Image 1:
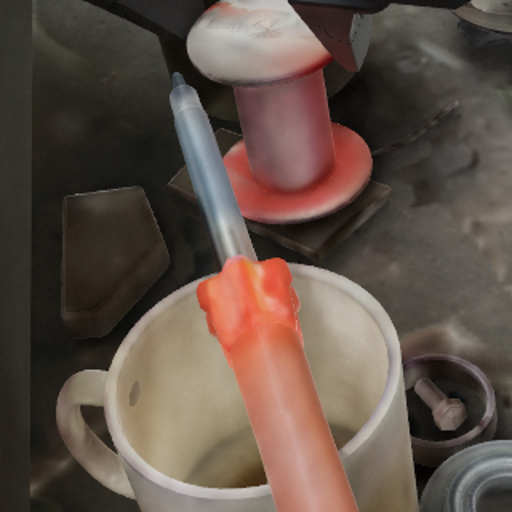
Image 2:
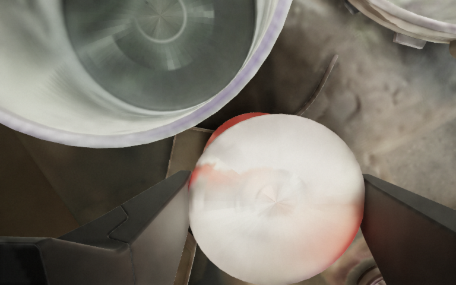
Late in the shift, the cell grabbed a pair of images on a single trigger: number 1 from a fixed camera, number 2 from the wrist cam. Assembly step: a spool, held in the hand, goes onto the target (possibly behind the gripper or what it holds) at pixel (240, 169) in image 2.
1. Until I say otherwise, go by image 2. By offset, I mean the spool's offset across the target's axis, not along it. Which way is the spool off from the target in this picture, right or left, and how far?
Right, 7.9 mm

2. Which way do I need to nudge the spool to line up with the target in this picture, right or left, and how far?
Left, 7.9 mm

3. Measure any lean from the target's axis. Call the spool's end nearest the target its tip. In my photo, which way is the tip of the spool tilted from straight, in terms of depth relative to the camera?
Away from the camera

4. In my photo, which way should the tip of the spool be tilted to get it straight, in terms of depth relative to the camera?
Toward the camera

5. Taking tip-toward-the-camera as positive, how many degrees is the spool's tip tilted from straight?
-4 degrees

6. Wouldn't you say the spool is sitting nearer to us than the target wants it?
Yes

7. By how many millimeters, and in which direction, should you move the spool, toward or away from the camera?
1.0 mm away from the camera

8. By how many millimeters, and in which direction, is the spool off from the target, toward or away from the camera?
1.0 mm toward the camera
